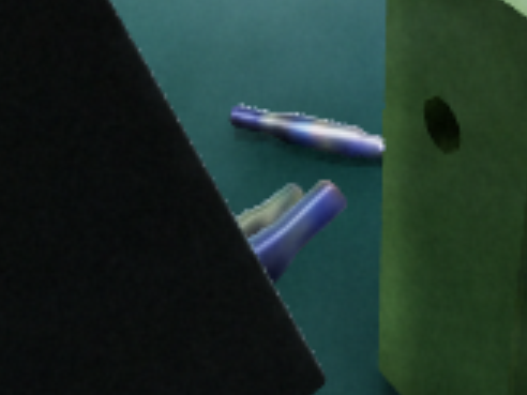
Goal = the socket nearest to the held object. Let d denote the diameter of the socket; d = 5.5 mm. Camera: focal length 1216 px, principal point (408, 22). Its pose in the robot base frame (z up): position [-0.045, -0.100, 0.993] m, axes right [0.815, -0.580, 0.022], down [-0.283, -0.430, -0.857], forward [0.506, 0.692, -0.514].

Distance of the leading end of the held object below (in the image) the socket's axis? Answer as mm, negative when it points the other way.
2

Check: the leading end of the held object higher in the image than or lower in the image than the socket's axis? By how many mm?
Lower, 2 mm

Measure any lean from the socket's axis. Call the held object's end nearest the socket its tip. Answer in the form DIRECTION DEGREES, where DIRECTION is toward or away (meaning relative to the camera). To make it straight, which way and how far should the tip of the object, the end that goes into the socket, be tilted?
away 16

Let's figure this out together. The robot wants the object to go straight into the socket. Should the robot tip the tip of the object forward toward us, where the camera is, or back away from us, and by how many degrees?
Back away from us, 16 degrees.

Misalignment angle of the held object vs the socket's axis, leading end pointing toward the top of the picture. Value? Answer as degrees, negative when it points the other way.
20

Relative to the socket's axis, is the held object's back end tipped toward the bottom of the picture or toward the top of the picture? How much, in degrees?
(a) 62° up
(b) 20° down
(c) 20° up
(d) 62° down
b

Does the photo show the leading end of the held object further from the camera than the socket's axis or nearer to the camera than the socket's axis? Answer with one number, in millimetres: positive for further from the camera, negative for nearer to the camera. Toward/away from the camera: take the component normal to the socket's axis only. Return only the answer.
1

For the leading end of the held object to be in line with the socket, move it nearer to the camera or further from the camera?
Nearer

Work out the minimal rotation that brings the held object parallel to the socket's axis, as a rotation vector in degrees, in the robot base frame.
[0, 25, -3]

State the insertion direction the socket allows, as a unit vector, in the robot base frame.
[1.00, 0.00, 0.00]

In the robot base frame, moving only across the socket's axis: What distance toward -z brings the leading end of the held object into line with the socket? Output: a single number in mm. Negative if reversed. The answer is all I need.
-2

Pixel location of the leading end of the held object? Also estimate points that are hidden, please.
(337, 190)

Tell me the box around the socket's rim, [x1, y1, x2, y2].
[423, 96, 460, 154]

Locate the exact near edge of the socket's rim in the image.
(456, 118)

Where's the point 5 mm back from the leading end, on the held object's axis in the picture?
(292, 231)

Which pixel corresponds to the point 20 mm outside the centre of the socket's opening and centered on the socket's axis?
(240, 207)

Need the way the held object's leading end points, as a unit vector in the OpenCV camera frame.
[0.72, -0.64, 0.27]

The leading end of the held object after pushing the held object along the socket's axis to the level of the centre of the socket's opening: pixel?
(444, 145)
